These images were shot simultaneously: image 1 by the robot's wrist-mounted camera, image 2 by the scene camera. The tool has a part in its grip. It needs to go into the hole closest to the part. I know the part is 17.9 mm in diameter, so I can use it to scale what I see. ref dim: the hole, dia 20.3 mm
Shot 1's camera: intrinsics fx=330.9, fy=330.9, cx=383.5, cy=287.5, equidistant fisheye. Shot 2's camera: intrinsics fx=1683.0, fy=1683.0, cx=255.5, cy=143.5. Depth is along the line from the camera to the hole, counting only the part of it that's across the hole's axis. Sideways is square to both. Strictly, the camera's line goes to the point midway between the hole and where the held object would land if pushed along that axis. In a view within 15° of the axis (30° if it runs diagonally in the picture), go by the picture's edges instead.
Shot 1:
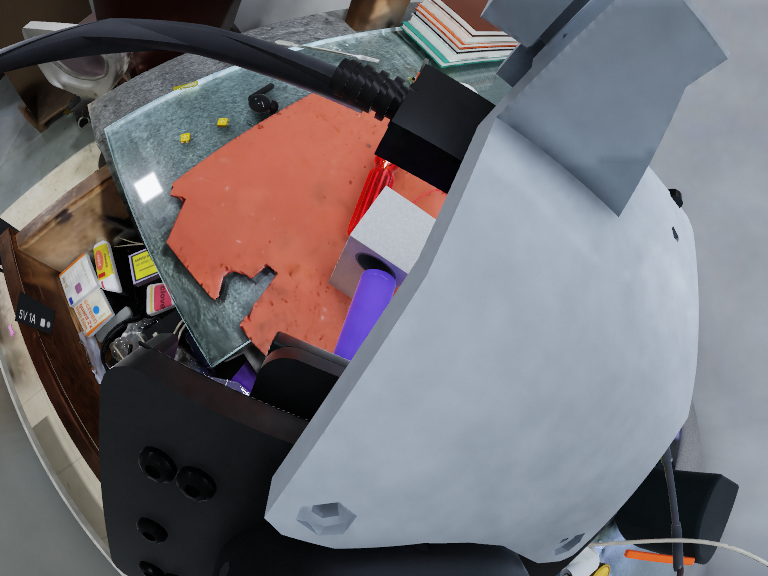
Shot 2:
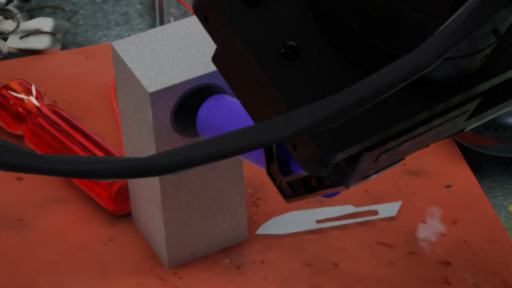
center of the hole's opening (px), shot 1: (375, 267)
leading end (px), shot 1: (379, 279)
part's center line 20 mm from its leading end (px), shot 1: (368, 312)
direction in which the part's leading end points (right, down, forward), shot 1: [0.25, -0.80, 0.54]
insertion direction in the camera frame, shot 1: [0.49, -0.80, 0.35]
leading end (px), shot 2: (215, 117)
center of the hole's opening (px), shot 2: (199, 110)
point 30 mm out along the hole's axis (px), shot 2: (237, 157)
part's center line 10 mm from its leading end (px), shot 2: (231, 125)
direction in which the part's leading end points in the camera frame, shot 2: [-0.58, -0.28, 0.77]
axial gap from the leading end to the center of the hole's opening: 3 mm
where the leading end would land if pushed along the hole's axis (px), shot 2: (212, 113)
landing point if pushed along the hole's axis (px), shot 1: (381, 274)
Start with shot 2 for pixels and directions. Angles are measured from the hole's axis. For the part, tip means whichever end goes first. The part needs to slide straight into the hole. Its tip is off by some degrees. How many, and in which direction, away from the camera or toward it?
9 degrees, away from the camera.
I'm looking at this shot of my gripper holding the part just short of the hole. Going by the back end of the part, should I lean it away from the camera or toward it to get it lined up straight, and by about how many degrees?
Away from the camera, 9°
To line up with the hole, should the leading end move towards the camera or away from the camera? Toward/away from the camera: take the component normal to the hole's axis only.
towards
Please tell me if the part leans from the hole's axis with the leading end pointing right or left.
left
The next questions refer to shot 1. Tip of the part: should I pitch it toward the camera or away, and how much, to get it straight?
Toward, 14°
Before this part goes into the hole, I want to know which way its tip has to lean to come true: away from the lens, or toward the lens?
Toward the lens
